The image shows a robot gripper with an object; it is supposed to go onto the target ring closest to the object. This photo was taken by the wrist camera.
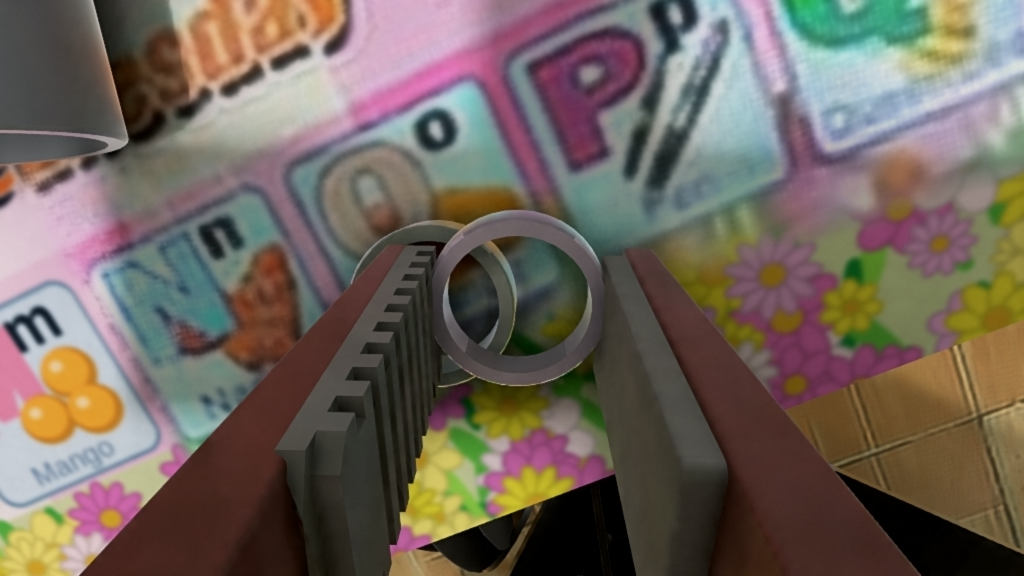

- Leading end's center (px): (517, 294)
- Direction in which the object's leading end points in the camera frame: [0.03, -0.36, 0.93]
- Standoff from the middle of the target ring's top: 2.1 mm
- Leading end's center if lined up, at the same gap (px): (428, 312)
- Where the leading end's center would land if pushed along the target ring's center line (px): (518, 291)
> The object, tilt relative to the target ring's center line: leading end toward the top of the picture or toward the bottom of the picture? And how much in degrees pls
Up, 9 deg
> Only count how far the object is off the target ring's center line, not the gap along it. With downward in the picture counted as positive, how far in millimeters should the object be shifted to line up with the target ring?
+2.7 mm
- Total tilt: 9 deg
